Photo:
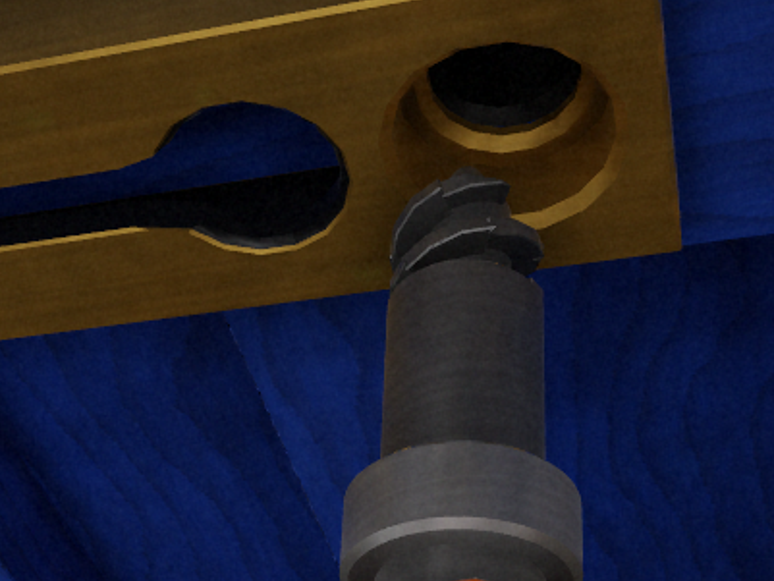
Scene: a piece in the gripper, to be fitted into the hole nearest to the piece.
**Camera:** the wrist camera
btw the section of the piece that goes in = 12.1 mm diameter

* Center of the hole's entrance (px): (502, 140)
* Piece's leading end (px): (467, 173)
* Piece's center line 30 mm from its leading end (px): (461, 487)
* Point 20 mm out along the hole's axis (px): (500, 330)
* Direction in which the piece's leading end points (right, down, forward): [0.06, -0.89, 0.46]
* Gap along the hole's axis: 0.9 mm
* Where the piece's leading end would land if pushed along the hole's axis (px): (467, 166)

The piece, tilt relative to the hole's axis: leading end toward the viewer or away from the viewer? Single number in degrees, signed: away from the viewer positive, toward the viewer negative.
-4

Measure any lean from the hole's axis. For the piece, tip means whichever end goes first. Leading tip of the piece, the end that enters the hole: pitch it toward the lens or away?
Away

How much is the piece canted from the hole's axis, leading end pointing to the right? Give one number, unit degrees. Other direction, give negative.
0

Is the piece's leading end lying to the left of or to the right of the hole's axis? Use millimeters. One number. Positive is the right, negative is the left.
-2.8

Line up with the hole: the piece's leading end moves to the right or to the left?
Right

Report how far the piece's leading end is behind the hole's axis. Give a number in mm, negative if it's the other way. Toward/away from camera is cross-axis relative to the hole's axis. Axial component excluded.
2.7

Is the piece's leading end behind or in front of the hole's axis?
Behind
